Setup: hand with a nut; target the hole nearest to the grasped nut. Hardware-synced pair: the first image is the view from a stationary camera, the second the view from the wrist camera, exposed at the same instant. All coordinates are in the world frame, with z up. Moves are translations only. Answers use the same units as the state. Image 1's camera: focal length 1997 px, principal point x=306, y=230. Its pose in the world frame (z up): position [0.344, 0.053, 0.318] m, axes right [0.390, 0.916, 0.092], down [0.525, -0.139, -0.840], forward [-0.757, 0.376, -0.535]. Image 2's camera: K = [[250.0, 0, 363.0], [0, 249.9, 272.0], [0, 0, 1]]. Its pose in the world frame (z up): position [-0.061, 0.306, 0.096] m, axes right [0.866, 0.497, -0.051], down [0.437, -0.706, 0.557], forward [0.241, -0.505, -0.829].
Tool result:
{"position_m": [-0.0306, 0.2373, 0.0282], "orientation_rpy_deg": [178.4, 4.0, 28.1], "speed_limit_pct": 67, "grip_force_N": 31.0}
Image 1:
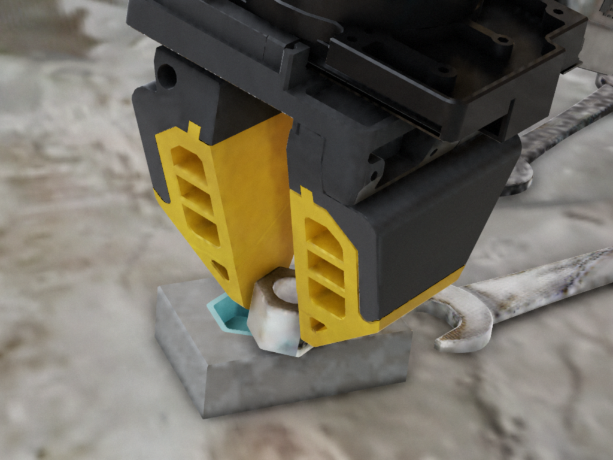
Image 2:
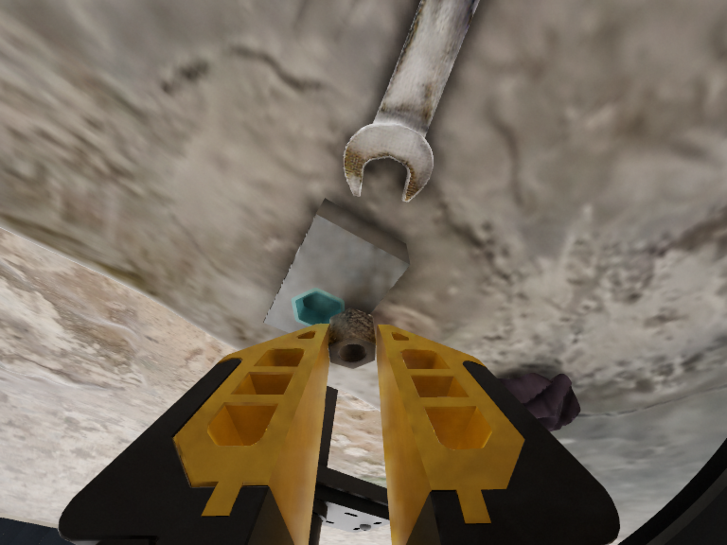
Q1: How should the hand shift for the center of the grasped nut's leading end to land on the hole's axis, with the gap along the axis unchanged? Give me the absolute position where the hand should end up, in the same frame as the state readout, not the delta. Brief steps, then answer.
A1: Now at [-0.0306, 0.2373, 0.0282]
Move by [-0.0143, -0.0027, 0.0000]
x: -0.0306 - 0.0143 = -0.0449
y: 0.2373 - 0.0027 = 0.2346
z: 0.0282 + 0.0000 = 0.0282
Answer: [-0.0449, 0.2346, 0.0282]
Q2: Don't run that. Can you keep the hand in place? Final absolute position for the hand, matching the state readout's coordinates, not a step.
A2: [-0.0306, 0.2373, 0.0282]
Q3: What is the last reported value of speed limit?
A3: 67%
